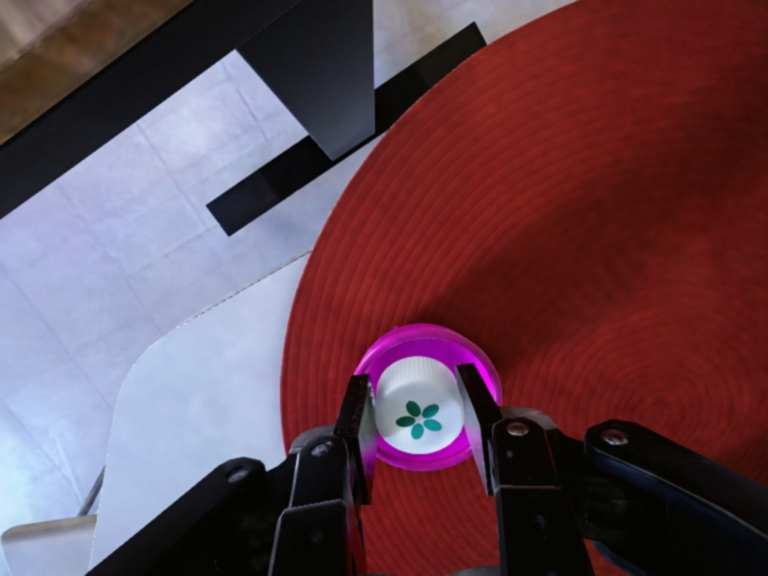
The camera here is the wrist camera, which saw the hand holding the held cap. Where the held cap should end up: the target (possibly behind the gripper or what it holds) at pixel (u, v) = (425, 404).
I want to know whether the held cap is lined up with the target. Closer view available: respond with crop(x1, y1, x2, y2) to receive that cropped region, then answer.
crop(290, 220, 580, 510)
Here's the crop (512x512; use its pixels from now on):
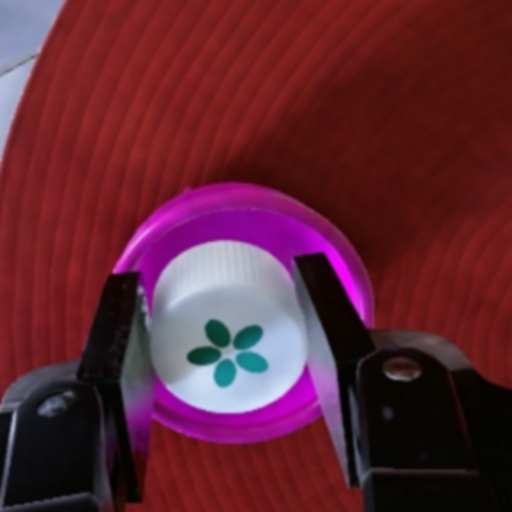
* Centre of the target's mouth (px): [239, 326]
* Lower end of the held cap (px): [224, 301]
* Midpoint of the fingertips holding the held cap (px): [224, 306]
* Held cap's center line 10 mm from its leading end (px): [227, 332]
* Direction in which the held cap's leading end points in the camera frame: [0.03, -0.33, 0.94]
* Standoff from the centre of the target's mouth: 4.8 mm
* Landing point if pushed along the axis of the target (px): [221, 291]

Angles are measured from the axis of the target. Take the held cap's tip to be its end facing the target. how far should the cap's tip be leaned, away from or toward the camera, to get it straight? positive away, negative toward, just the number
+6°

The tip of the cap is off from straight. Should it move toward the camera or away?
away

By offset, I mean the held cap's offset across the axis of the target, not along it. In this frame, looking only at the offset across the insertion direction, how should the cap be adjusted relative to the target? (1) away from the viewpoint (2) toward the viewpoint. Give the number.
1

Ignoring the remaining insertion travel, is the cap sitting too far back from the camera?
No.

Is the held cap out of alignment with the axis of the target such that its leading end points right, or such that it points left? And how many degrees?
Right, 4°

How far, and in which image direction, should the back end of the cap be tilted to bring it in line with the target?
4° to the right
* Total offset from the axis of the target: 9.2 mm
